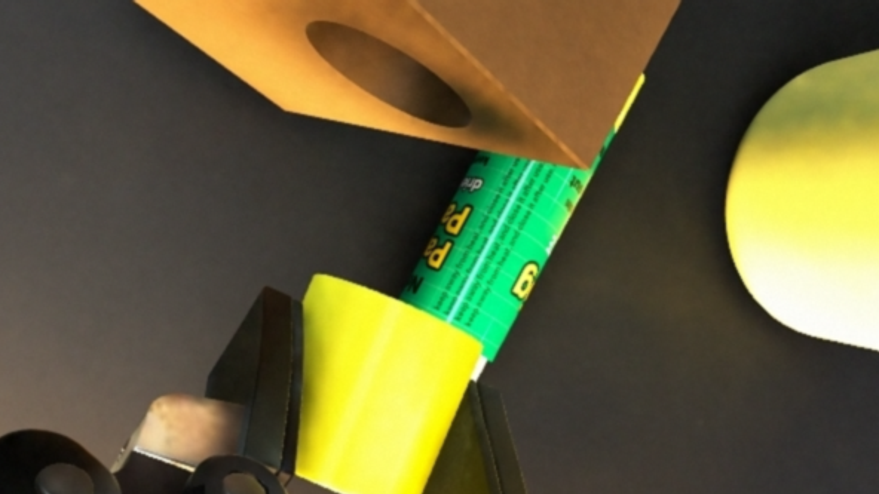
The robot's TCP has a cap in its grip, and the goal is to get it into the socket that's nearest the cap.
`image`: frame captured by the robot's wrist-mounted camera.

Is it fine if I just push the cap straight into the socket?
Not yet. Swing the cap's tail end 5° left and 4° to the far side, pivoting on its leading end. Shift the cap 20.4 mm left and 9.5 mm to the far side. Then push it straight in.
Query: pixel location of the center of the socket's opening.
[388, 77]
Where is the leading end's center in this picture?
[398, 311]
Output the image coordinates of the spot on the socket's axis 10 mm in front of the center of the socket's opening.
[361, 127]
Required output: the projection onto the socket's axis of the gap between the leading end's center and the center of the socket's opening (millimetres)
35.6
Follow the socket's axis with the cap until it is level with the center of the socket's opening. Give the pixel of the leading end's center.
[500, 122]
